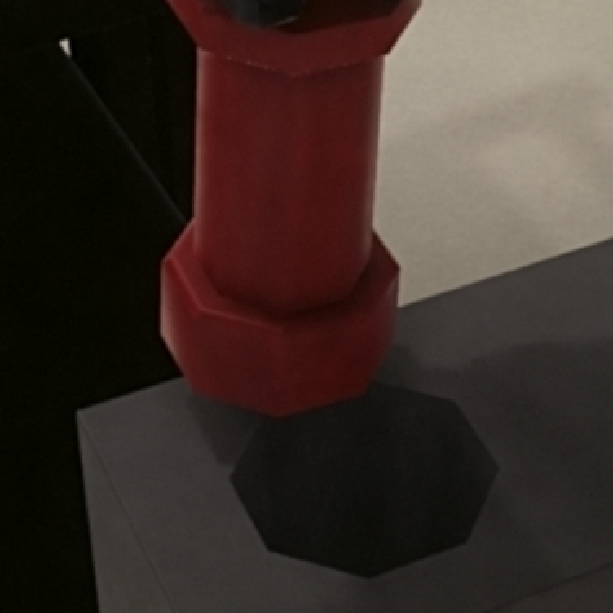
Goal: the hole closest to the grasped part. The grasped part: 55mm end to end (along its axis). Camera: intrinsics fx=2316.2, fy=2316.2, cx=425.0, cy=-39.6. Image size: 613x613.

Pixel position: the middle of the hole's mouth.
(364, 473)
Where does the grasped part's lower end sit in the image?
(278, 343)
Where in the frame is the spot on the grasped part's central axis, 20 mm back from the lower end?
(286, 163)
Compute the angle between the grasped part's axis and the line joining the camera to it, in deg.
48
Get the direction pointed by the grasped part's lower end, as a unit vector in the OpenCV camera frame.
[-0.07, 0.84, 0.53]
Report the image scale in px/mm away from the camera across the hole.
8.7
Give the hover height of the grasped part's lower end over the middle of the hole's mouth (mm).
5
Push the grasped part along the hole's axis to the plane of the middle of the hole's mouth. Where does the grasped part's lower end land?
(280, 386)
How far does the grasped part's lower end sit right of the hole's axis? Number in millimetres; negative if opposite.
-7
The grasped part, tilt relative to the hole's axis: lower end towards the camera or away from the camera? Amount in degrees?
1 degree towards
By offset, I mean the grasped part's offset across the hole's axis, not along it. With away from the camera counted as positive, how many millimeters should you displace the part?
-11 mm
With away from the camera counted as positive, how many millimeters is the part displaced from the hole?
11 mm
